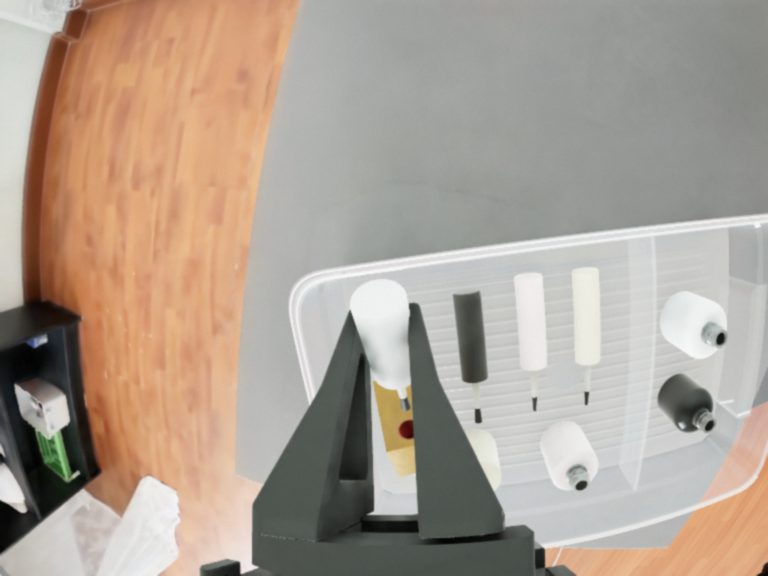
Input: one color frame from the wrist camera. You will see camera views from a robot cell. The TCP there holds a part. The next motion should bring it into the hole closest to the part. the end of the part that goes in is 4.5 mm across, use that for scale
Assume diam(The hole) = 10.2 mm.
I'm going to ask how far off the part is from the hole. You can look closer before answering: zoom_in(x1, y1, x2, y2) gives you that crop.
zoom_in(360, 360, 470, 470)
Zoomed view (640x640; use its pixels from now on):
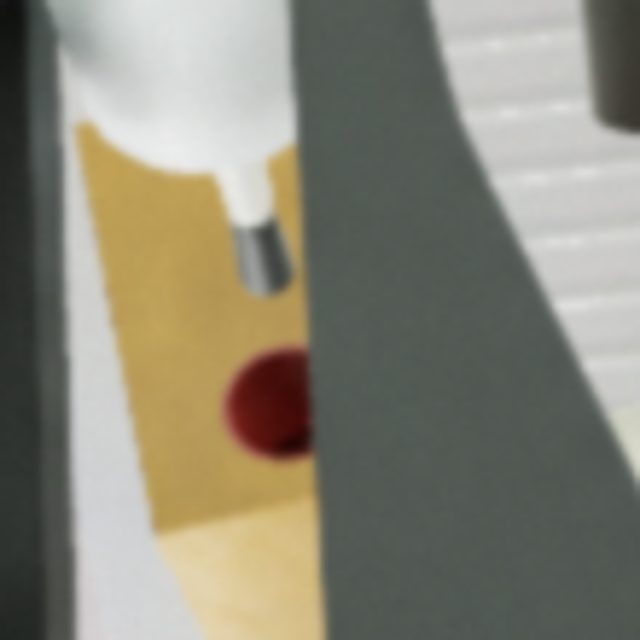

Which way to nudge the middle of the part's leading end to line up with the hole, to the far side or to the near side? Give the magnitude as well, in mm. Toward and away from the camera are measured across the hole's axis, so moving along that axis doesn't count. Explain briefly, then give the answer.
Leading end at x=267, y=272, hole at x=287, y=403
Gap along the axis ≈ 17.5 mm
Pushed straight in, it lands at x=299, y=372
Its miss has a component of 25.3 px to the far side
Scale that way ≈ 10.18 px/mm
Offset = 25.3 / 10.18 = 2.5 mm
So: 2.5 mm to the near side

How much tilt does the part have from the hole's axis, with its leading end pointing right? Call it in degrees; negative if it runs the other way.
-1

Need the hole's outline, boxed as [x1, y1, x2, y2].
[227, 350, 347, 456]

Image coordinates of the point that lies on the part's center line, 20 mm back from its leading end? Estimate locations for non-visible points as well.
x=232, y=141

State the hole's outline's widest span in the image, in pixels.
122

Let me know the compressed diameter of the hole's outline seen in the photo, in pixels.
105

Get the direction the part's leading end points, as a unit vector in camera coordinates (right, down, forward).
[0.17, 0.71, 0.68]

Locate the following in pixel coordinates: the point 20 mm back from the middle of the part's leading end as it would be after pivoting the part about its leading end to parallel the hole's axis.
x=223, y=136
